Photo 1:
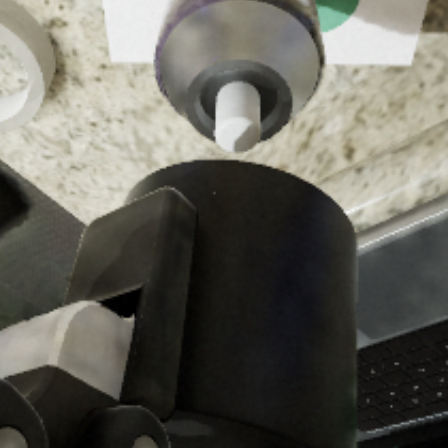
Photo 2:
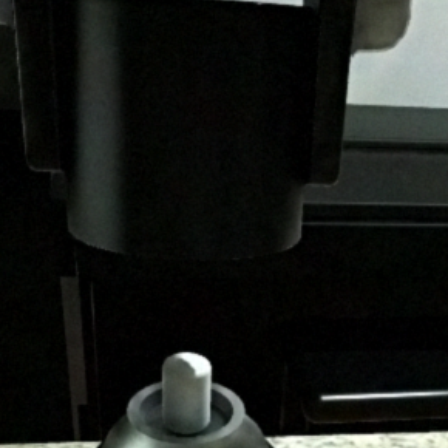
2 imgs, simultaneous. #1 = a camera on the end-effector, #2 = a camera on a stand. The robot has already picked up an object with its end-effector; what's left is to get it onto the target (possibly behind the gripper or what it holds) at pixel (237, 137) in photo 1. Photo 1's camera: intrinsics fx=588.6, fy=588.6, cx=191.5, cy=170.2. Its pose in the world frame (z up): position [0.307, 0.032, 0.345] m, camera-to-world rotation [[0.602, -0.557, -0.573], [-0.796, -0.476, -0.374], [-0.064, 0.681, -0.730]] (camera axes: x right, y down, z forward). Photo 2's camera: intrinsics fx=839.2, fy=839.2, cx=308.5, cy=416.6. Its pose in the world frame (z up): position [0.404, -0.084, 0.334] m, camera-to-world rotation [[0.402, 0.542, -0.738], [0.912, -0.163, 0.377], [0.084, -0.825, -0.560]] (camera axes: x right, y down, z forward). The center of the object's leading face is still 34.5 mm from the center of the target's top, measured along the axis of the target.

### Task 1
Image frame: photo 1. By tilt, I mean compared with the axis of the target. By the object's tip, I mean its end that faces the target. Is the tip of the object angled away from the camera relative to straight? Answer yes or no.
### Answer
no
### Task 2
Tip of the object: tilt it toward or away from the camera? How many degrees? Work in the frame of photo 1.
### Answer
Away, 4.8°
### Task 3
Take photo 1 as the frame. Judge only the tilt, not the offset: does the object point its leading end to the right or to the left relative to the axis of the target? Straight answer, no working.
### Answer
right
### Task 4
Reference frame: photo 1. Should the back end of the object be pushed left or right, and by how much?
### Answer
Right, 7.2°
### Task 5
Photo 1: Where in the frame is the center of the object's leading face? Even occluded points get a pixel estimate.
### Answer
(235,240)
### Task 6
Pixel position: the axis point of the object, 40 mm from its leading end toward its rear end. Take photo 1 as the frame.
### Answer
(203,426)
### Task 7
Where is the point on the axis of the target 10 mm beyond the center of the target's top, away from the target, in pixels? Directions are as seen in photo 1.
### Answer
(237,163)
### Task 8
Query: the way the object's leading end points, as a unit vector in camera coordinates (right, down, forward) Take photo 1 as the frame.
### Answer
[0.18, -0.73, 0.66]
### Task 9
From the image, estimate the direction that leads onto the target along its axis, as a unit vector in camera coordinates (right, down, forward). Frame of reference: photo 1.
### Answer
[0.06, -0.68, 0.73]
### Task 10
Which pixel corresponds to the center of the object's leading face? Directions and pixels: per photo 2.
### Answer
(186,229)
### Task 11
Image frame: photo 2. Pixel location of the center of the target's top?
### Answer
(186,362)
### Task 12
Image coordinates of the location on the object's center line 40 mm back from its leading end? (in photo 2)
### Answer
(187,34)
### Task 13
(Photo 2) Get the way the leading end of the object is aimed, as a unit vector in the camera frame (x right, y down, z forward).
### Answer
[-0.07, 0.90, 0.43]
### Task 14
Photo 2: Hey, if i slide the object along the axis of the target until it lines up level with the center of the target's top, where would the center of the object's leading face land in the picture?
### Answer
(186,361)
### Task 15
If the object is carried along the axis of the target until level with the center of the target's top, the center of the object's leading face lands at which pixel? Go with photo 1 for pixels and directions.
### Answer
(236,138)
